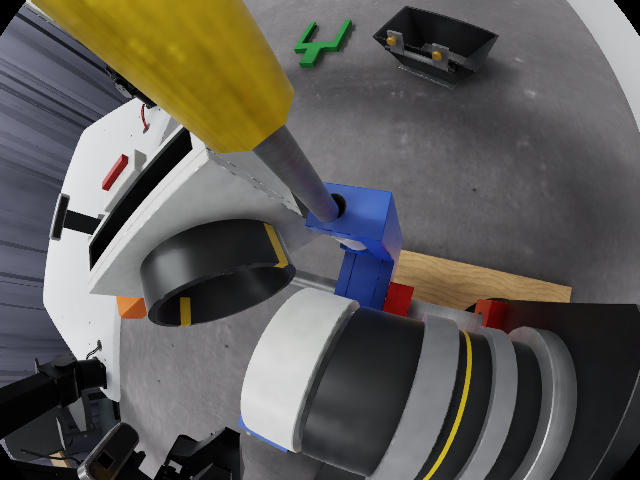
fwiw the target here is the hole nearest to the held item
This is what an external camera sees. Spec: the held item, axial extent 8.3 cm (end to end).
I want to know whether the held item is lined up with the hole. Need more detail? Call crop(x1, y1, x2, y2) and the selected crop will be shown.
crop(280, 160, 380, 260)
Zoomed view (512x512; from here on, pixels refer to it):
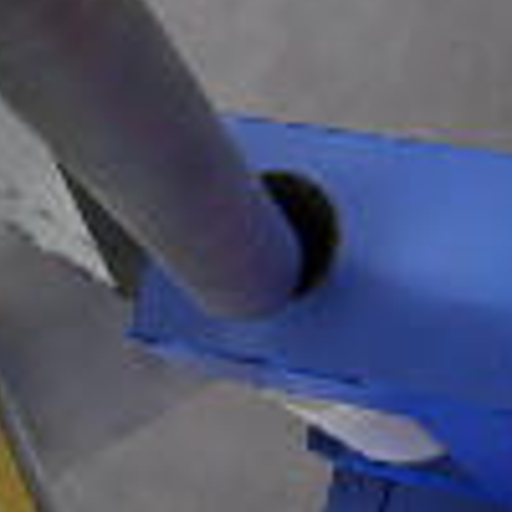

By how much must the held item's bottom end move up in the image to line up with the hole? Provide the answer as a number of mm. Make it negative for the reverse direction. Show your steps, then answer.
Bottom at (262, 290), hole at (269, 238)
Gap along the axis ≈ 1.2 mm
Pushed straight in, it lands at (268, 295)
Its miss has a component of 56.5 px down in the image
Scale that way ≈ 15.2 px/mm
Offset = 56.5 / 15.2 = 3.7 mm
So: 3.7

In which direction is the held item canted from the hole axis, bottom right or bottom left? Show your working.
Bottom at (262, 290)
30 mm back along its center line: (90, 71)
If it were straight, that would be at (47, 96)
The difference has a component of 41.8 px right
At about 22.21 px/mm, that's 41.8 / 22.21 = 1.9 mm
Its tail end leans asin(1.9 / 30) = 4° that way, so its bottom points left
So: left

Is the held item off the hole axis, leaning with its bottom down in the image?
yes
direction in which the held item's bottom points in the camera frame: [0.28, 0.22, 0.94]
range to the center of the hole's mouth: 8.5 cm
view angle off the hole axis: 25 degrees
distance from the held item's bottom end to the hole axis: 3.7 mm
